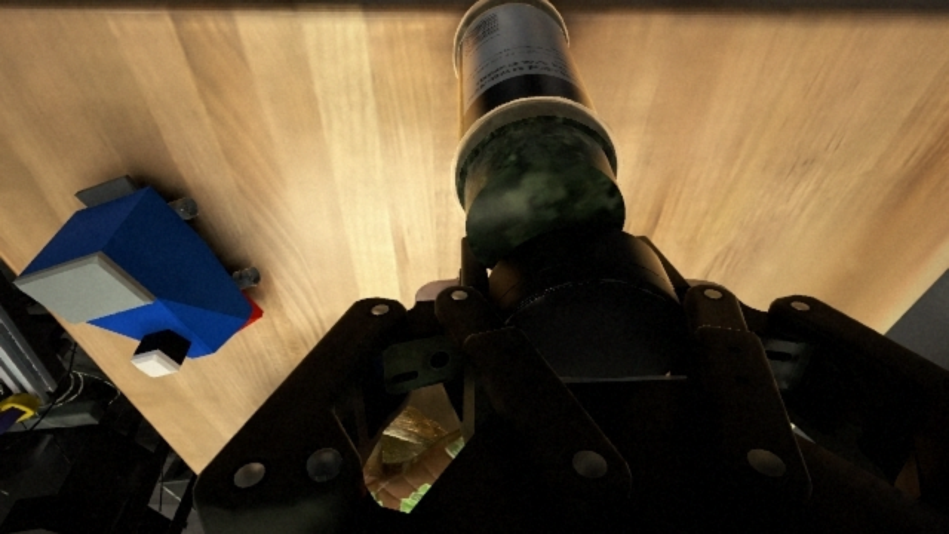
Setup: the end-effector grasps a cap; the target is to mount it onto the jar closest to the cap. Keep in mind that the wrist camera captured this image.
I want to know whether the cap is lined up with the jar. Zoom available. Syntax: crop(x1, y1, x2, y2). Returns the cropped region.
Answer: crop(380, 130, 690, 440)
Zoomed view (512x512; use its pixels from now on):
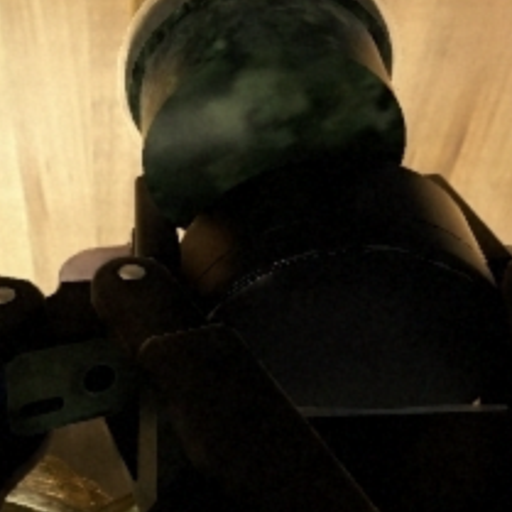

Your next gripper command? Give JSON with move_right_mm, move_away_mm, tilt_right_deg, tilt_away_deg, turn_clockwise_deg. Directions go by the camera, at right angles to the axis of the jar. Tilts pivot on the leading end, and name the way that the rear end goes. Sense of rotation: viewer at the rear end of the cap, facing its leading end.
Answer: {"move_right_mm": -3.3, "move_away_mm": -20.6, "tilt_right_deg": -1, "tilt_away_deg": 4, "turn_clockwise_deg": 0}
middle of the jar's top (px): (273, 160)
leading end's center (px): (318, 277)
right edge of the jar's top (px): (407, 130)
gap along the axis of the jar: 7.8 mm
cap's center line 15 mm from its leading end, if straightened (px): (335, 349)
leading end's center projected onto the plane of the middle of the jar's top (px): (311, 243)
